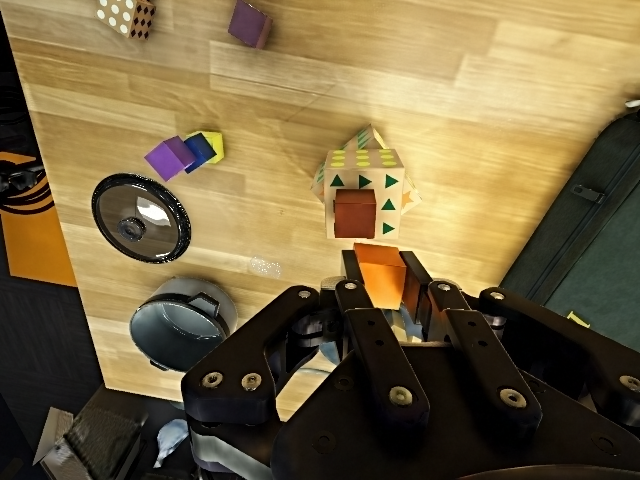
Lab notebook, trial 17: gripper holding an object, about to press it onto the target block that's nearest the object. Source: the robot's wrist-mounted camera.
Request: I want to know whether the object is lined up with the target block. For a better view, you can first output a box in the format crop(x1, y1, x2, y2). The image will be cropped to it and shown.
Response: crop(290, 190, 420, 320)
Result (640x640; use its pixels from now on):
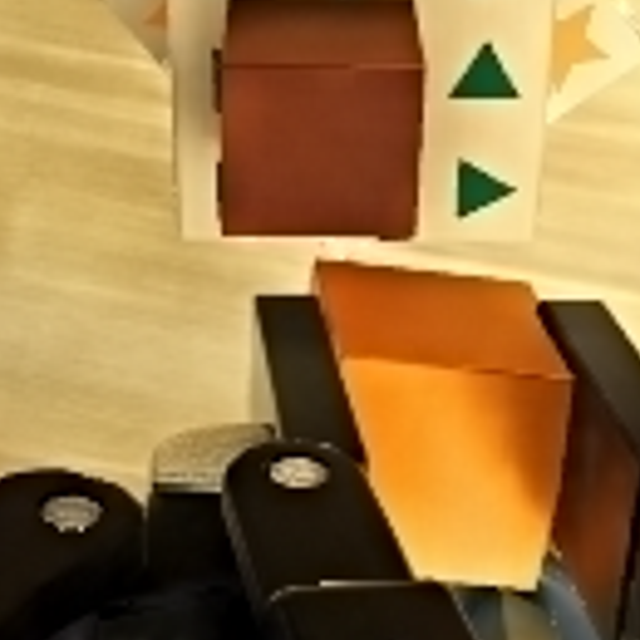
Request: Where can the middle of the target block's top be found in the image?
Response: [320, 155]
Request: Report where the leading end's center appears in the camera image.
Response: [402, 366]
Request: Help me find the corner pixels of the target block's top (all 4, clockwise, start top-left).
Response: [218, 63], [427, 64], [417, 241], [219, 238]
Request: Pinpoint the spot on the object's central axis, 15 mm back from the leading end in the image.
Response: [424, 428]
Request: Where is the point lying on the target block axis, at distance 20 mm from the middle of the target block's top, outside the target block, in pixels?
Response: [321, 229]
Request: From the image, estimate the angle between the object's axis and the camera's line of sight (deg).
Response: 28°
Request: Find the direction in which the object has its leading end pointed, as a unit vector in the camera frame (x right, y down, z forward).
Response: [-0.01, -0.38, 0.93]
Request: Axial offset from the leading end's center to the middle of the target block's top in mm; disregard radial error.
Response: 24.9 mm
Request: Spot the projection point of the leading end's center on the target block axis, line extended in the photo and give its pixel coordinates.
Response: [321, 250]
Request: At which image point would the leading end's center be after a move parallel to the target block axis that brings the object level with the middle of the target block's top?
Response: [392, 261]
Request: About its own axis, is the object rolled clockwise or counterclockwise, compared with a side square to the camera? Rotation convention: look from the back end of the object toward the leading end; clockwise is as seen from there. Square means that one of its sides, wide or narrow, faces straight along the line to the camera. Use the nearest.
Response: clockwise
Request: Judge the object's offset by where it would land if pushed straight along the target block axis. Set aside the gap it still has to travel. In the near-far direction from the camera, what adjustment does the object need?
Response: Move it nearer the camera.
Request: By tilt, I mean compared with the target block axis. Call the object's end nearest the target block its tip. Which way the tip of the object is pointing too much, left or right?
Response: It points too much to the left.
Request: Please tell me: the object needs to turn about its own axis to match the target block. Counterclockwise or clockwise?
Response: counterclockwise
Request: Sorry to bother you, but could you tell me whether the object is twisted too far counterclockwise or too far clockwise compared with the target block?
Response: Clockwise
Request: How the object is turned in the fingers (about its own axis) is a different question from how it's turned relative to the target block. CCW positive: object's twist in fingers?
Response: -6°
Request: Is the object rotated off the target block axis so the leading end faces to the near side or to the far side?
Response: far side
